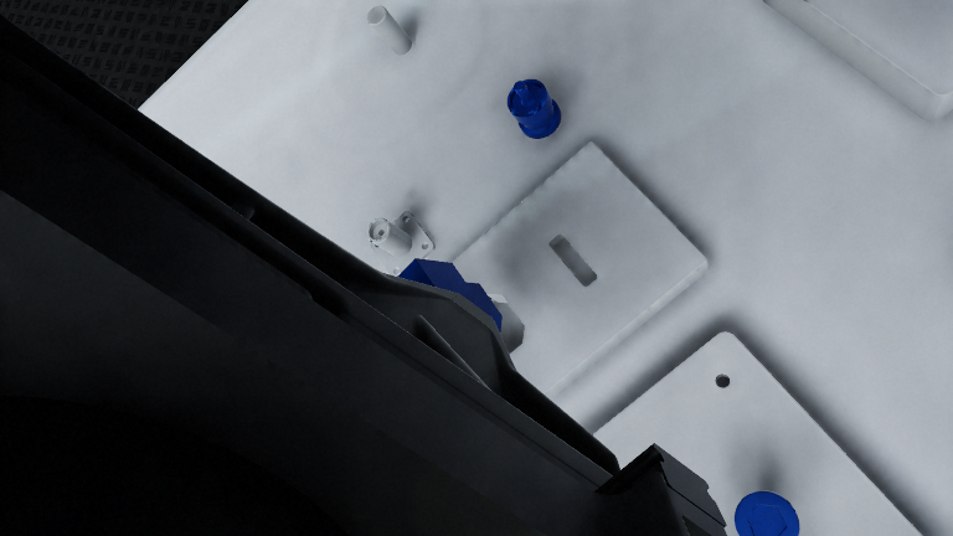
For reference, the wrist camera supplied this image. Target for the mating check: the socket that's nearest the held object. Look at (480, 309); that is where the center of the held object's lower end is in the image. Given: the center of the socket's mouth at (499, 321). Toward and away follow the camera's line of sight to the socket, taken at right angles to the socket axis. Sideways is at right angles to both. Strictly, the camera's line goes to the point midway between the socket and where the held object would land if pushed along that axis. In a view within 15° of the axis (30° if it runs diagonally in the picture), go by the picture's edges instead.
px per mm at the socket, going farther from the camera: 3.2
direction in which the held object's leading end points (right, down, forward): [0.51, 0.06, 0.86]
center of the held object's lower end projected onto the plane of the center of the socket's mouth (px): (499, 320)
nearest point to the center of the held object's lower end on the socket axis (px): (480, 310)
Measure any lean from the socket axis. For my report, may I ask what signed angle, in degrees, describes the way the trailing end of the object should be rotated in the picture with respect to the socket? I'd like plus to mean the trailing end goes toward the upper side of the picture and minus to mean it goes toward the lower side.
+14°
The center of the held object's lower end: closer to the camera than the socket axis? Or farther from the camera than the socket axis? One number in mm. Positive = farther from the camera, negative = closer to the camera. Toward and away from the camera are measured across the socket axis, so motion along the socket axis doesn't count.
0
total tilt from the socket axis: 14 deg
